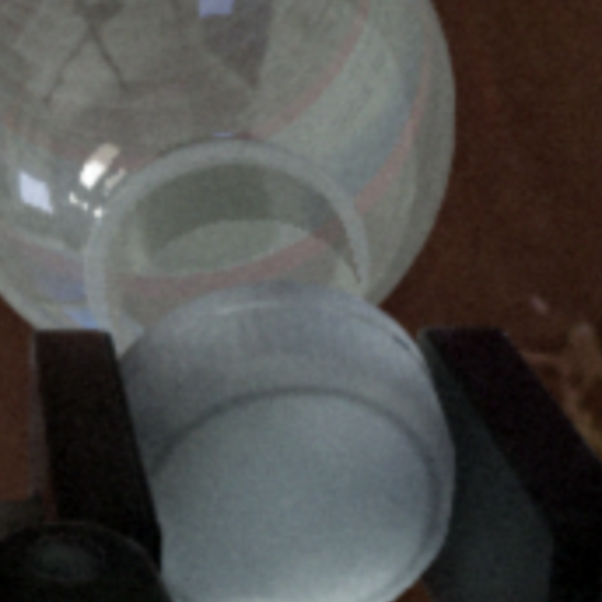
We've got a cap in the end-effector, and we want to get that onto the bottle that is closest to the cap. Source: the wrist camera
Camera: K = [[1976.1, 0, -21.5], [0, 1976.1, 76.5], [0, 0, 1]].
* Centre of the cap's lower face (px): (264, 423)
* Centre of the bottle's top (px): (241, 327)
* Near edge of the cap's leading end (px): (230, 284)
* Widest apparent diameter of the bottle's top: 251 px
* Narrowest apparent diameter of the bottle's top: 210 px
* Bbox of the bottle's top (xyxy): [116, 217, 365, 431]
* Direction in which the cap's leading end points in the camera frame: [-0.03, -0.44, 0.90]
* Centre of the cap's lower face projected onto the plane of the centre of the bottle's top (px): (223, 259)

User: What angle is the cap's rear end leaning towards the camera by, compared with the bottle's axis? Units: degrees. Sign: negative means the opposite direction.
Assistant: -1

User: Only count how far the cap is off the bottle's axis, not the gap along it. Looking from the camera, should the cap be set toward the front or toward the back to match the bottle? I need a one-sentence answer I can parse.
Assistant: It should be set toward the back.

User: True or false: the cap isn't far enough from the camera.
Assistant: True
